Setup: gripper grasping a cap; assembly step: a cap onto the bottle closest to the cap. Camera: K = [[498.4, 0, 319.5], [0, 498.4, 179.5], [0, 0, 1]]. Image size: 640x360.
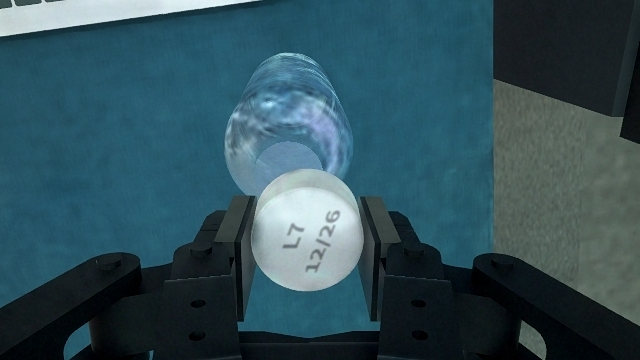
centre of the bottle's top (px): [288, 175]
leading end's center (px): [307, 218]
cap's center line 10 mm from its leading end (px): [307, 230]
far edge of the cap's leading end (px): [309, 265]
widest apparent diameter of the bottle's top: 70 px
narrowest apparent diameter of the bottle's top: 65 px
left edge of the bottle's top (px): [253, 177]
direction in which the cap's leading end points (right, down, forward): [-0.04, -0.30, 0.95]
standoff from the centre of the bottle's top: 35 mm
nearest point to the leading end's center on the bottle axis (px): [288, 211]
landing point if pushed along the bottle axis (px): [303, 181]
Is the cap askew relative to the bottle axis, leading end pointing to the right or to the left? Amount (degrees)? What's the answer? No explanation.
right, 1.5°
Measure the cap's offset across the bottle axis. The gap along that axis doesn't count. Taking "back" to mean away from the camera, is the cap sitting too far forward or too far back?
too far back
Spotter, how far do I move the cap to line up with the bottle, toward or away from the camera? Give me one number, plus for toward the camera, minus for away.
+3 mm
